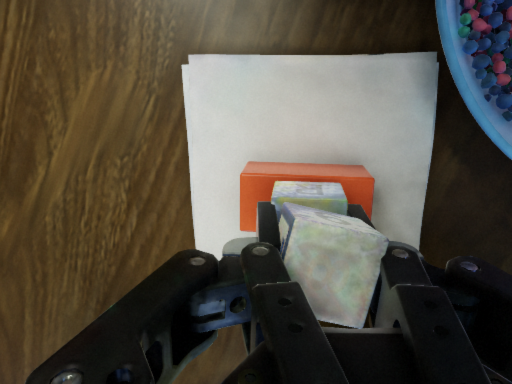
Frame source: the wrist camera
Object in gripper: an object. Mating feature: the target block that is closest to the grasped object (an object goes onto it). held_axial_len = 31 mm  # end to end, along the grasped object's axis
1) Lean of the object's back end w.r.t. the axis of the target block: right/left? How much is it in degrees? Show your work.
Leading end at x=311, y=247
30 mm back along its center line: x=329, y=275
If it were straight, that would be at x=315, y=285
The difference has a component of 14.6 px right
At about 3.37 px/mm, that's 14.6 / 3.37 = 4.3 mm
Its back end leans asin(4.3 / 30) = 8° that way, so its leading end points left
So: 8 degrees right
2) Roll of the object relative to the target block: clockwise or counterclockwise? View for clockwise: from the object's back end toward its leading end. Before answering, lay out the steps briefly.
Across its leading end, its midline runs from x=301, y=285 to x=322, y=209
Matched to the target block, that would run from x=310, y=286 to x=312, y=208
So it's rolled about 14° clockwise
So: clockwise
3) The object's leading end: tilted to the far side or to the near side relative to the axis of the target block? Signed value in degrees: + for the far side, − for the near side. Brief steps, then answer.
Leading end at x=311, y=247
30 mm back along its center line: x=329, y=275
If it were straight, that would be at x=315, y=285
The difference has a component of 8.2 px to the near side
At about 3.06 px/mm, that's 8.2 / 3.06 = 2.7 mm
Its back end leans asin(2.7 / 30) = 5° that way, so its leading end points to the far side
So: 5
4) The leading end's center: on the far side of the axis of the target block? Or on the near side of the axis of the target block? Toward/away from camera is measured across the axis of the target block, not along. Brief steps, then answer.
Leading end at x=311, y=247, target block at x=307, y=234
Gap along the axis ≈ 9.2 mm
Pushed straight on, it lands at x=310, y=239
Its miss has a component of 4.4 px to the far side
Scale that way ≈ 2.41 px/mm
Offset = 4.4 / 2.41 = 1.8 mm
So: far side
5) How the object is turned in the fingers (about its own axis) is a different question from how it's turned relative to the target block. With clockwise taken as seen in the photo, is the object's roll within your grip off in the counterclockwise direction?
No
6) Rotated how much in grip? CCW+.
-12°
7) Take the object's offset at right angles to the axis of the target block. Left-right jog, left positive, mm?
1.0 mm
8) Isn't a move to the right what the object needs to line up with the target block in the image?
No
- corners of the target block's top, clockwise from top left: x=270, y=197, x=348, y=199, x=343, y=271, x=269, y=267
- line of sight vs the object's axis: 19 degrees
